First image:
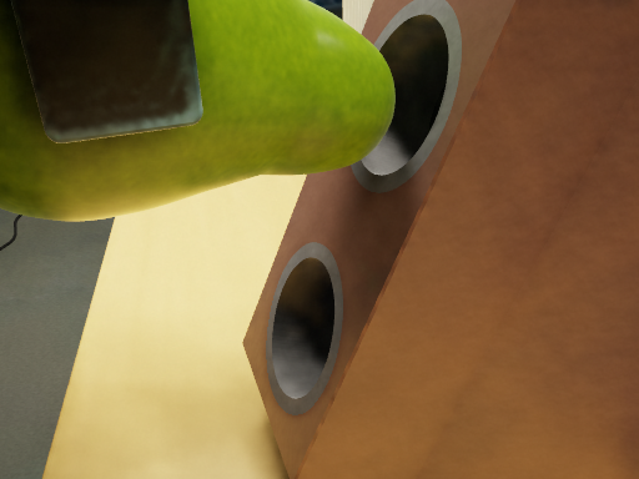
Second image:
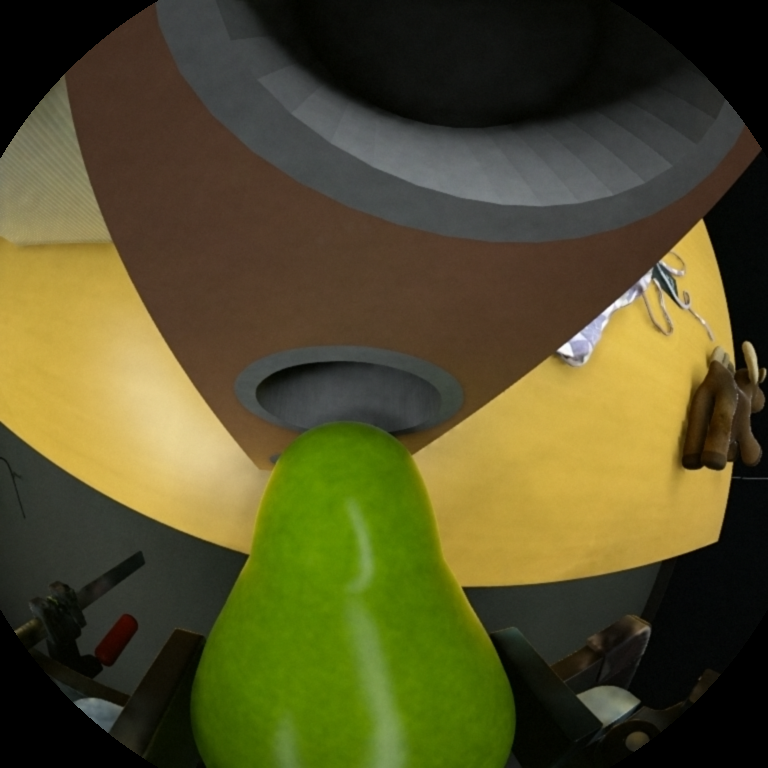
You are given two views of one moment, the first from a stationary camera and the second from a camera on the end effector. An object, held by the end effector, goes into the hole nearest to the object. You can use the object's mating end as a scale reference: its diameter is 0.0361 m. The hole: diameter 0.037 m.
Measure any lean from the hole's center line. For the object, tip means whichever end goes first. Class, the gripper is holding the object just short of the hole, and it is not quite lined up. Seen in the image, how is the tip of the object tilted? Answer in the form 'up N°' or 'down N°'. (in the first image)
up 3°
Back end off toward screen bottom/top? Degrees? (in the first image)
Toward screen bottom, 3°
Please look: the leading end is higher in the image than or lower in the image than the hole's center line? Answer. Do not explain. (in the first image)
lower
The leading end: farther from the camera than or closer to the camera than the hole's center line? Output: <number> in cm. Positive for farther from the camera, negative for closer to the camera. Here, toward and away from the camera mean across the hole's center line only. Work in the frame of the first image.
0.02
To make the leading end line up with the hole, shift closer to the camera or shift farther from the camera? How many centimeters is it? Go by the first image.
closer, 0.02 cm
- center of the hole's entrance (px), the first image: (397, 95)
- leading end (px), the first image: (382, 112)
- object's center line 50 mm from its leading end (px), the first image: (163, 60)
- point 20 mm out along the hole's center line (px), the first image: (320, 70)
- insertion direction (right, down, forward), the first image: [0.88, 0.18, 0.43]
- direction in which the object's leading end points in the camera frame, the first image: [0.89, 0.12, 0.43]
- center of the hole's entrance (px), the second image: (348, 407)
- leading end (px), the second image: (348, 426)
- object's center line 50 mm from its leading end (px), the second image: (349, 656)
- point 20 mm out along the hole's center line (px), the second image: (345, 510)
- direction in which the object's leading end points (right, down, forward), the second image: [-0.01, -0.92, 0.38]
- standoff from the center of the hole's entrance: 0.23 cm
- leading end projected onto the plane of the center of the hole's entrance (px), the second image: (348, 415)
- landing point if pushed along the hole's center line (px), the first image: (390, 115)
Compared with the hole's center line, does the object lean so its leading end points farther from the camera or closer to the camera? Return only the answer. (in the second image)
closer
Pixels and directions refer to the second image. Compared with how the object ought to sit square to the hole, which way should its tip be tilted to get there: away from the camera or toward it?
Away from the camera
